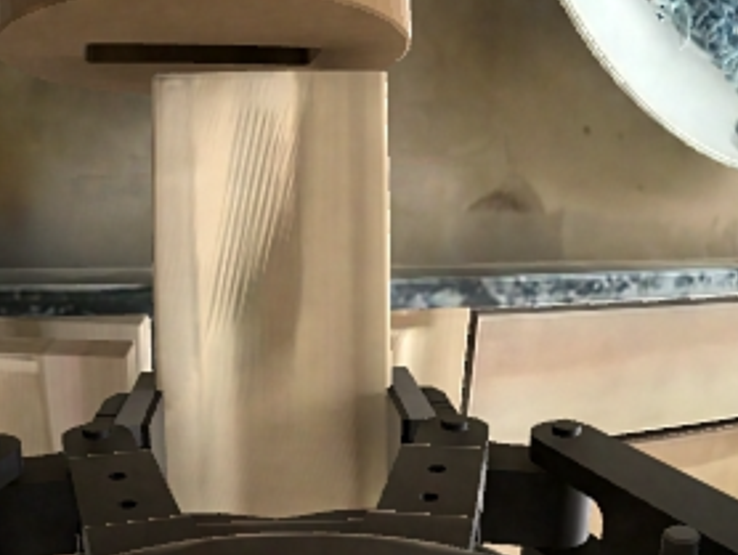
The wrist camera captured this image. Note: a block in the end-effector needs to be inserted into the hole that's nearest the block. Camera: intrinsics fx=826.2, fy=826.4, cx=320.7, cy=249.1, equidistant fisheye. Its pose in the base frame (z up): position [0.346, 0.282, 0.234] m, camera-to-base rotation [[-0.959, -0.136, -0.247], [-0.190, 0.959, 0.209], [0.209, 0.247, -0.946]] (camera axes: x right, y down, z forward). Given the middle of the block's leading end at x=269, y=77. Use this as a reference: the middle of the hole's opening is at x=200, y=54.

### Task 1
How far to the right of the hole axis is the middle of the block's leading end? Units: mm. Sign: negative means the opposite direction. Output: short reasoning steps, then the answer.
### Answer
Leading end at x=269, y=77, hole at x=200, y=54
Gap along the axis ≈ 5.1 mm
Pushed straight in, it lands at x=269, y=53
Its miss has a component of 68.8 px right
Scale that way ≈ 4.83 px/mm
Offset = 68.8 / 4.83 = 14.2 mm
Final answer: 14.2
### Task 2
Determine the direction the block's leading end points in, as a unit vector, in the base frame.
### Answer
[0.15, -0.96, -0.24]
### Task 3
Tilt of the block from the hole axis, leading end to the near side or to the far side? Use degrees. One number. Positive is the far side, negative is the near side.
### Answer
-2
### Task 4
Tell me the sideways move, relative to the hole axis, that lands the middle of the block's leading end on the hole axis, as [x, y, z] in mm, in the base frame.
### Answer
[13.8, 2.7, -2.0]
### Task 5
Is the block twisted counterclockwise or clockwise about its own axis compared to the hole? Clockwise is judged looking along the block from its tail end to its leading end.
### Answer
Counterclockwise
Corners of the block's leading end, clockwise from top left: x=150, y=73, x=387, y=69, x=379, y=82, x=161, y=86
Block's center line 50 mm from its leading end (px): x=272, y=321
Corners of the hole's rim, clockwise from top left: x=79, y=43, x=323, y=47, x=308, y=66, x=85, y=63
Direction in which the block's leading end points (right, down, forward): [-0.02, -1.00, -0.01]
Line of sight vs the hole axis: 75°
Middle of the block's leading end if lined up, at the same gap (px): x=200, y=78
